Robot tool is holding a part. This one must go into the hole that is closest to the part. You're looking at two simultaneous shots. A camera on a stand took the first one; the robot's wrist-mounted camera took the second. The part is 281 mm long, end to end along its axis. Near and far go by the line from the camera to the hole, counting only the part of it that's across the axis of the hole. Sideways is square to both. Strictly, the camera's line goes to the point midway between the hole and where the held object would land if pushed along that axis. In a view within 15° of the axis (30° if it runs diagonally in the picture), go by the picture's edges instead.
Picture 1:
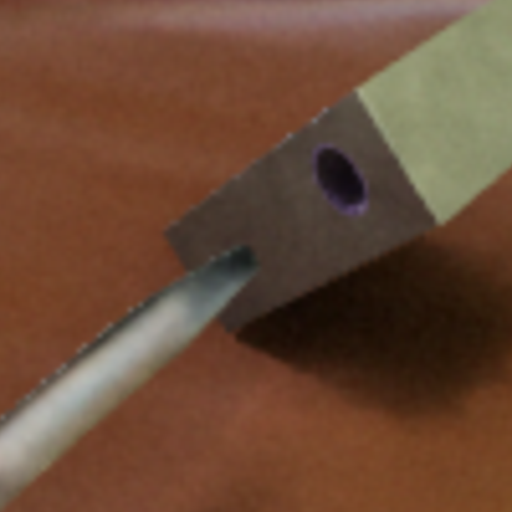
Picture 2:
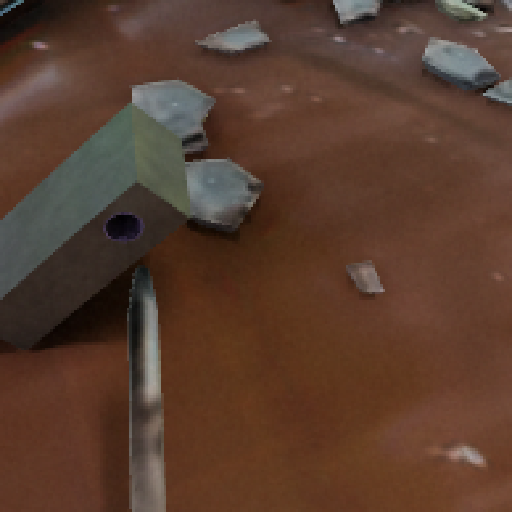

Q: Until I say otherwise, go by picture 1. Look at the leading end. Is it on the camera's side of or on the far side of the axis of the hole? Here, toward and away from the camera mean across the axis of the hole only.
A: camera's side
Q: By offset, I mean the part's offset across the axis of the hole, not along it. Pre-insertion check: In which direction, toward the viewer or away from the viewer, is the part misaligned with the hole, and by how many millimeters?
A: Toward the viewer, 4 mm
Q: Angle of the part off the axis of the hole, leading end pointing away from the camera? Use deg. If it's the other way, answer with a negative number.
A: -2
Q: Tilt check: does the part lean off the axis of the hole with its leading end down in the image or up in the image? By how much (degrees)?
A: up, 1°
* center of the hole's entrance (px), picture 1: [339, 180]
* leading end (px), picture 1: [248, 256]
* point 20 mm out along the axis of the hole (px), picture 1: [215, 280]
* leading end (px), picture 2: [141, 271]
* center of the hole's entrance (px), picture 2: [123, 227]
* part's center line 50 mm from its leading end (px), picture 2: [153, 471]
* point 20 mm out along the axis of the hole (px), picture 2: [128, 290]
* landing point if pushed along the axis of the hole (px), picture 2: [137, 216]
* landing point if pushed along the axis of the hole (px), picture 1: [358, 169]
